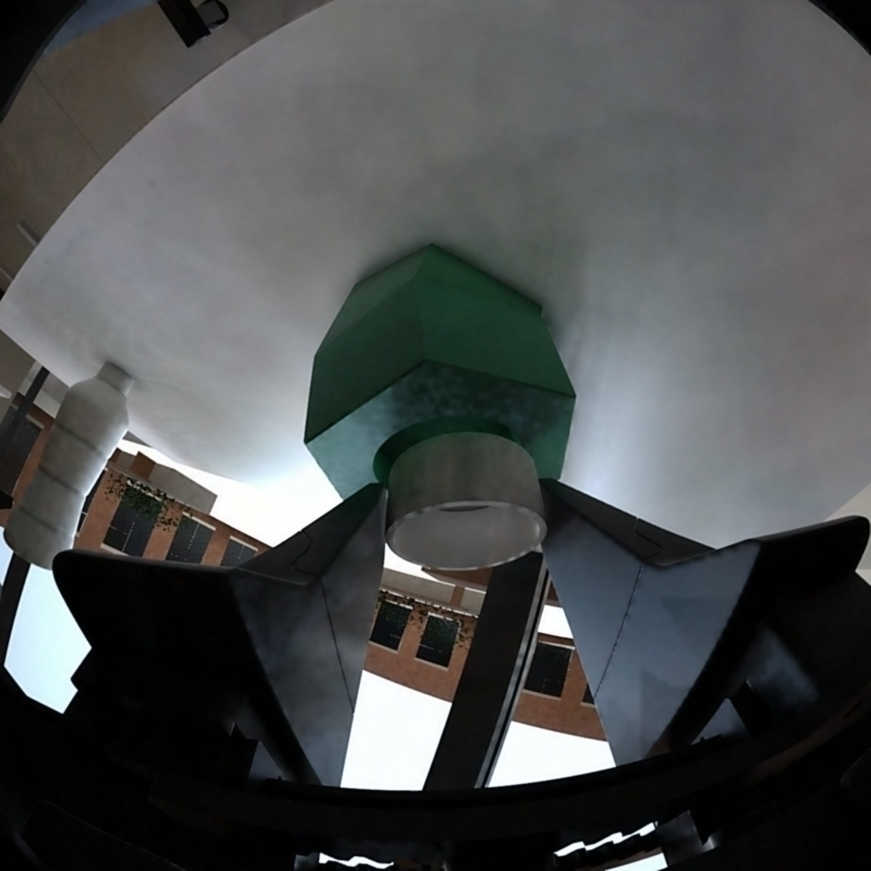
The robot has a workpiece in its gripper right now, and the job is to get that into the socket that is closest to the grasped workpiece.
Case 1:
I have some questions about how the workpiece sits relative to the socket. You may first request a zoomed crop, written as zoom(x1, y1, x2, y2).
zoom(300, 280, 570, 550)
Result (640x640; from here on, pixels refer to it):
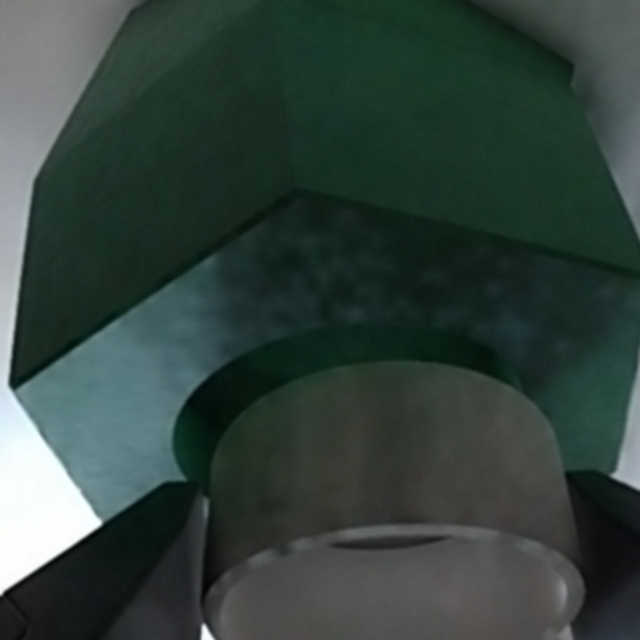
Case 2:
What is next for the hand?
Tilt the workpiece's tail end 5 degrees to the right, pivoting on its leading end. Shift the workpiece 3.5 mm to the left and 0.7 mm away from the viewer. Then guide it straight in.
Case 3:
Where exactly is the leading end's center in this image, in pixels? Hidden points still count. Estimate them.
(385, 460)
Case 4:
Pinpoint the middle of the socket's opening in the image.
(350, 439)
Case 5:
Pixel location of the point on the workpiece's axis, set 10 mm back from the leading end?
(390, 539)
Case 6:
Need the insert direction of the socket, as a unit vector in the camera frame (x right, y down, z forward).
[-0.10, -0.79, 0.60]
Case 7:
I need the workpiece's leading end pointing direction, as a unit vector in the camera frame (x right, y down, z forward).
[-0.01, -0.78, 0.62]
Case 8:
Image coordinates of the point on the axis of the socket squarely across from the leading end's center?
(355, 468)
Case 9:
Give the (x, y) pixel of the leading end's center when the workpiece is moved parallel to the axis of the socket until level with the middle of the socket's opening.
(380, 431)
